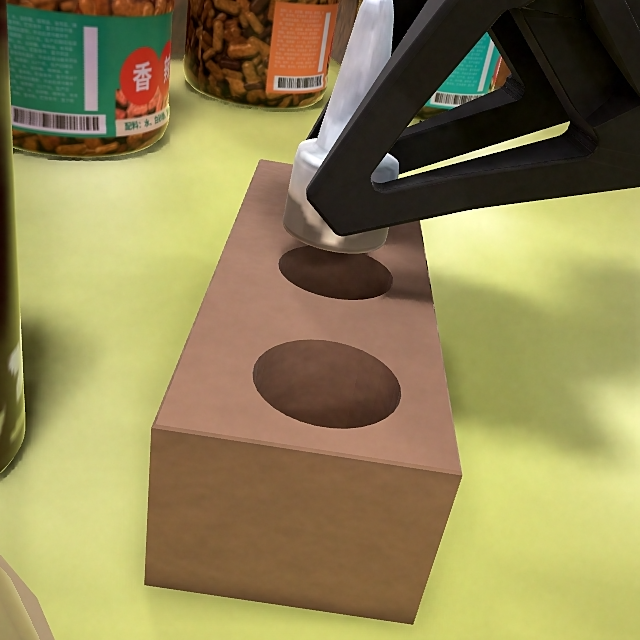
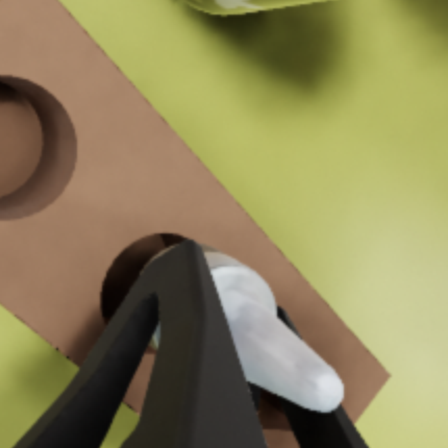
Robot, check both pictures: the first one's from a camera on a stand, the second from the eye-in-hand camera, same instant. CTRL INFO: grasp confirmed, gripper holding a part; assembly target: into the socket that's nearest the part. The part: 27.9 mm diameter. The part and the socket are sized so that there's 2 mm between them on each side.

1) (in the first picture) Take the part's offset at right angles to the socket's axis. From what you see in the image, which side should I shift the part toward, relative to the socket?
The right
